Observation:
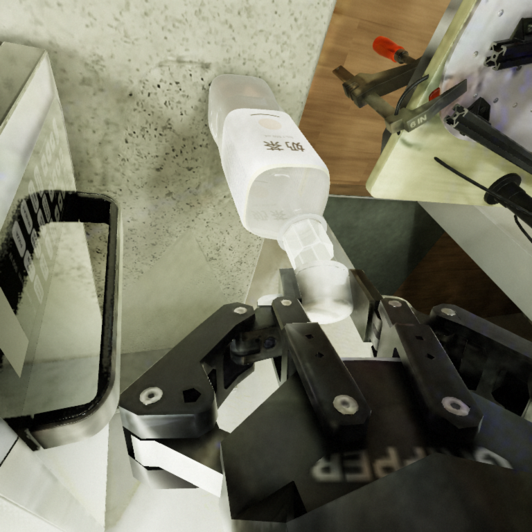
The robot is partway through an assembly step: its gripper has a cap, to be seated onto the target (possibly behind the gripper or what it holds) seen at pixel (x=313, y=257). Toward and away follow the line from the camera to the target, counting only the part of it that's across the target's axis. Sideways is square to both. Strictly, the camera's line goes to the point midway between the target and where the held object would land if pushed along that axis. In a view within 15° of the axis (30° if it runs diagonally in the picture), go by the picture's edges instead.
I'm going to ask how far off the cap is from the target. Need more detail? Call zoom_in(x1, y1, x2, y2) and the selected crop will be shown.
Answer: zoom_in(250, 210, 380, 340)
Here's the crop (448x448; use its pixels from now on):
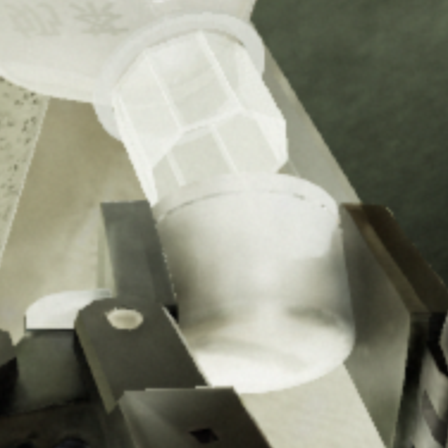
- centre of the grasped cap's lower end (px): (238, 224)
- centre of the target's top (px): (217, 165)
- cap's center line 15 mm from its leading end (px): (246, 311)
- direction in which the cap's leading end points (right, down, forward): [0.01, -0.85, 0.52]
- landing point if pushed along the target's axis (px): (207, 161)
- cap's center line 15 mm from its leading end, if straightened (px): (275, 300)
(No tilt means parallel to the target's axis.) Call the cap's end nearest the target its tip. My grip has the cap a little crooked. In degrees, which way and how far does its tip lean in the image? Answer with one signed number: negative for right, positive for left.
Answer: -18°
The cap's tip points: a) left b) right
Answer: b
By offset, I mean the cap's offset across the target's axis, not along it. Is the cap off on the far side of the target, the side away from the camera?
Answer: No
